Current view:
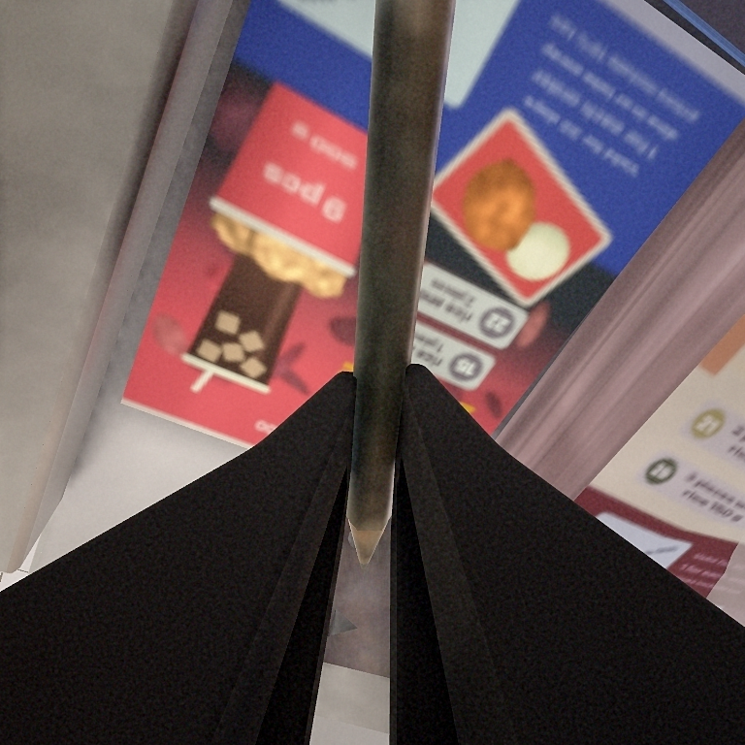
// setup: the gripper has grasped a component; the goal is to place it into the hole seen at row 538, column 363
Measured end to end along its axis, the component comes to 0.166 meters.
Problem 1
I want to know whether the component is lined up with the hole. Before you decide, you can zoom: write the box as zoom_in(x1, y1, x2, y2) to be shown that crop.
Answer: zoom_in(240, 450, 470, 680)
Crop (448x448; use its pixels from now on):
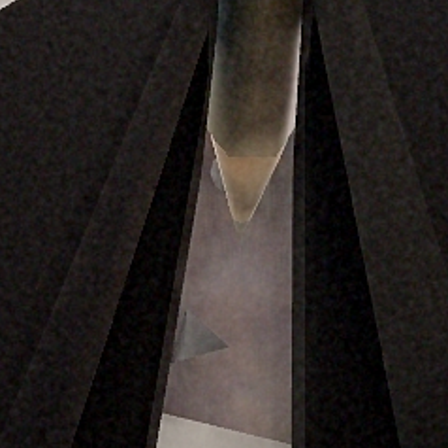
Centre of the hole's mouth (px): (241, 172)
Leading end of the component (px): (239, 241)
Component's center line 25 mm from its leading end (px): (256, 51)
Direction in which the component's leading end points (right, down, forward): [-0.07, 0.84, 0.53]
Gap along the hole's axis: 0.4 mm
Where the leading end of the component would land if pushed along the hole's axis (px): (239, 243)
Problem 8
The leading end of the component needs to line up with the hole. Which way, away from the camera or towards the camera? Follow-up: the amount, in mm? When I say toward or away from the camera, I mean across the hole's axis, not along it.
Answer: Away, 8.7 mm
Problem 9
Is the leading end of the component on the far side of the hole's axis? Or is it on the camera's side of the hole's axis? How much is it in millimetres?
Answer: Camera's side, 8.7 mm
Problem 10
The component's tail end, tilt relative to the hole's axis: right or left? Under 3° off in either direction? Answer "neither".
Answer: neither
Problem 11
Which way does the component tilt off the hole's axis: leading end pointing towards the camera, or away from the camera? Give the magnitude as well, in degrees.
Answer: Towards, 2.1°
